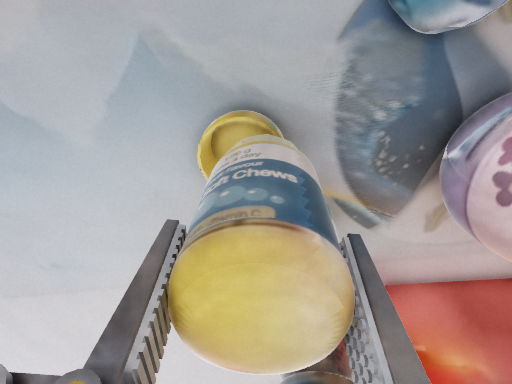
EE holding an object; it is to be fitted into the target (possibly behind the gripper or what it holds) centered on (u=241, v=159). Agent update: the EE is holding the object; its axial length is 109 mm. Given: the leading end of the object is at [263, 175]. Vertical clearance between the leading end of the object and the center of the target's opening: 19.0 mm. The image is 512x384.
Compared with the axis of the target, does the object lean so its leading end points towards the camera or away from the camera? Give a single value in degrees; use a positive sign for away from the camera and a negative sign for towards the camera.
6
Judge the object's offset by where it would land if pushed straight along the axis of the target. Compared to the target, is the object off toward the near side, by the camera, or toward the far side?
Toward the near side, 1.8 mm.
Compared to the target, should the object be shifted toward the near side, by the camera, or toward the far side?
Toward the far side, 1.8 mm.
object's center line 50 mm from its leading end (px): [262, 222]
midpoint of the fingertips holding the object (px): [261, 243]
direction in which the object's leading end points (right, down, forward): [0.03, -0.50, 0.86]
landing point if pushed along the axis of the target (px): [264, 159]
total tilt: 6°
